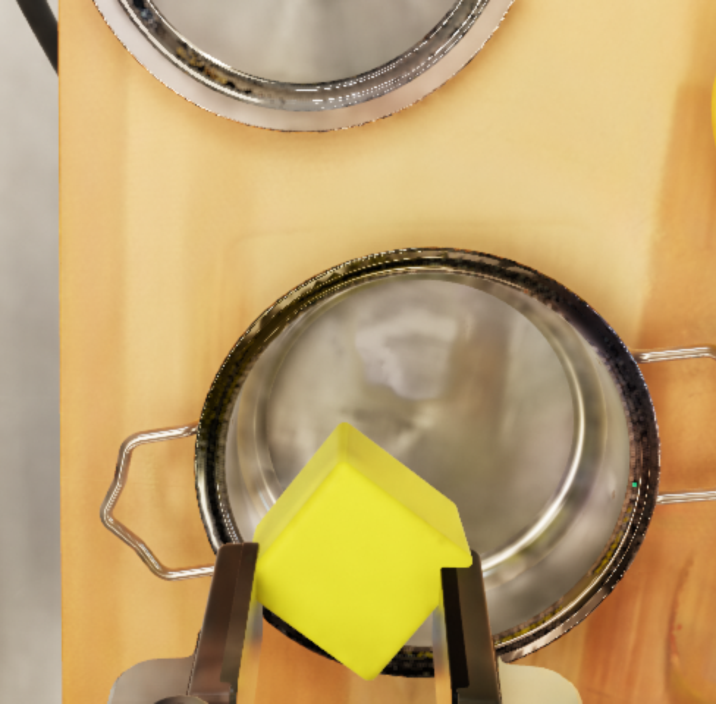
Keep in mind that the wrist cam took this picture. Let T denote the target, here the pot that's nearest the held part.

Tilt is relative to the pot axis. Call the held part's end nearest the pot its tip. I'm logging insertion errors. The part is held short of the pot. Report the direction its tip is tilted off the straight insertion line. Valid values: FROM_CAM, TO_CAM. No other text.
FROM_CAM
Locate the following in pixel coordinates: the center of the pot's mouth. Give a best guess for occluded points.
(426, 477)
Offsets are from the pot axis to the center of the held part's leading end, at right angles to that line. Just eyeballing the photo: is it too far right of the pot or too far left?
It's too far left.
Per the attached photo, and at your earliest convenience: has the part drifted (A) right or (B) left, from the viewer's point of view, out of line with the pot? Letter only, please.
B
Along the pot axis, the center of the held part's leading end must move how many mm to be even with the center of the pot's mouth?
18.7 mm
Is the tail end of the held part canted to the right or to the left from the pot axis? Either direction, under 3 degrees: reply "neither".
neither
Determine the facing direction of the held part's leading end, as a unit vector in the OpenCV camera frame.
[0.02, -0.18, 0.98]
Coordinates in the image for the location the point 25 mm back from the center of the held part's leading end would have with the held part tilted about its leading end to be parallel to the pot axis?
(355, 580)
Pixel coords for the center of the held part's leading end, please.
(355, 517)
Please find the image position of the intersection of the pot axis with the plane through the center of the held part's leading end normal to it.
(432, 515)
